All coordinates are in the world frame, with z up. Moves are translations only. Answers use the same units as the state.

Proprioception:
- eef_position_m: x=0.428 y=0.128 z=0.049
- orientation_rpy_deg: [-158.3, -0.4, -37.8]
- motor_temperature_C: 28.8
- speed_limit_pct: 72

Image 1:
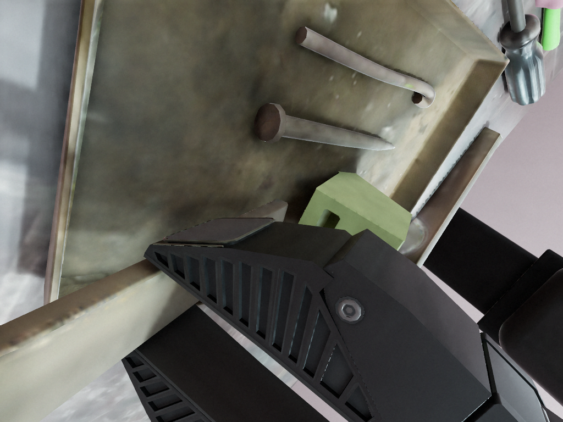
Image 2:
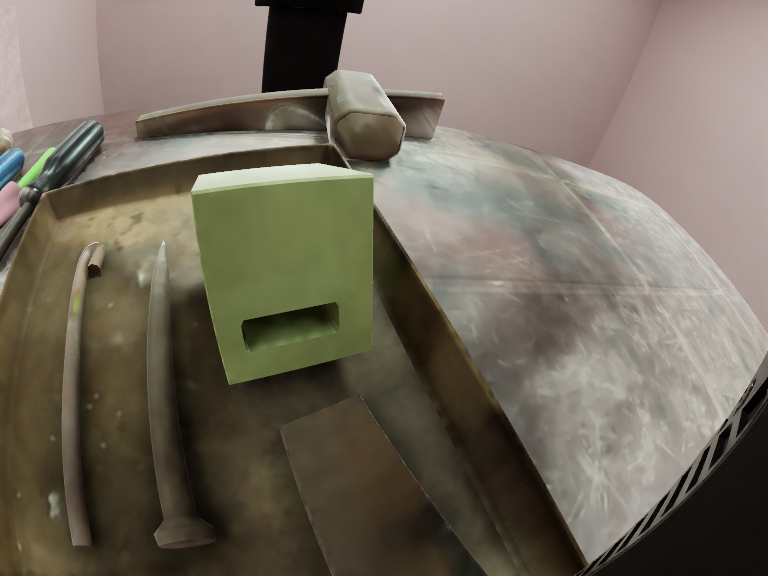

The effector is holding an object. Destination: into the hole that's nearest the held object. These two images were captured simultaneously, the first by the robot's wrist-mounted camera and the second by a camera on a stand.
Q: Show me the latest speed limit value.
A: 72%
